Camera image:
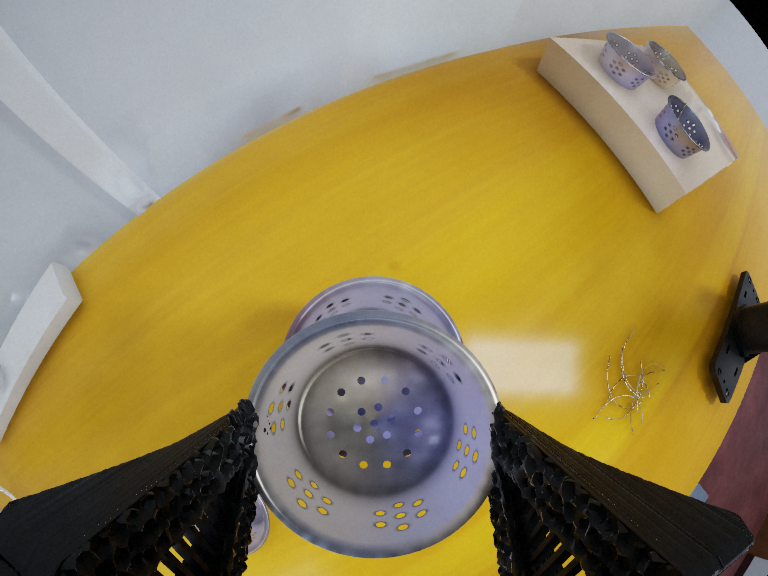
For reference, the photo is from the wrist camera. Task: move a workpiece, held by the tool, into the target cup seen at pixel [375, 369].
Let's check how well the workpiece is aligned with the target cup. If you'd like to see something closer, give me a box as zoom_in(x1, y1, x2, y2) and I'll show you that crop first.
zoom_in(210, 136, 650, 576)
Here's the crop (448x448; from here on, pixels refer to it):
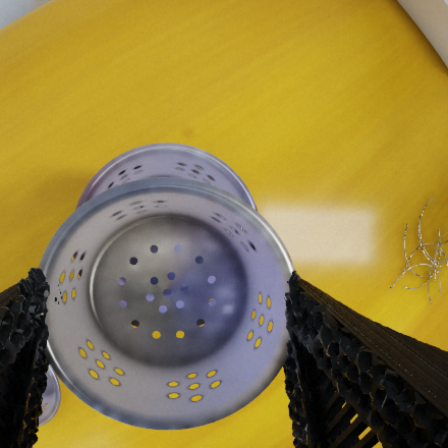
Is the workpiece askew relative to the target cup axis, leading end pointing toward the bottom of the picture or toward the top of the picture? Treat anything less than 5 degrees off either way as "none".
none
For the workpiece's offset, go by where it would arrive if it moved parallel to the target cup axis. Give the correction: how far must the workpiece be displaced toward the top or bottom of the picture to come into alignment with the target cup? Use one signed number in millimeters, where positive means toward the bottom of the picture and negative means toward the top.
-20 mm
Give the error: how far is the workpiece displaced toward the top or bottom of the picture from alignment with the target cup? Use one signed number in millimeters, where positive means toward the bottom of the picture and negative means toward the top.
+20 mm
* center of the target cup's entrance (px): (168, 237)
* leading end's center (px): (167, 292)
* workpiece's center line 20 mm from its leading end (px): (166, 303)
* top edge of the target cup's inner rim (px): (168, 149)
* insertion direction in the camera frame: [-0.08, 0.21, 0.97]
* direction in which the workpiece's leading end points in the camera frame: [-0.02, 0.24, 0.97]
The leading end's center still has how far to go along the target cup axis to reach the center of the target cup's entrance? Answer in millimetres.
Can't tell exactly from nearly end-on: about 0 to 6 mm. A look from the side would help.
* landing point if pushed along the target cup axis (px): (166, 290)
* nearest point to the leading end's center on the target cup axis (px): (169, 238)
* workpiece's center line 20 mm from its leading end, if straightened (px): (170, 304)
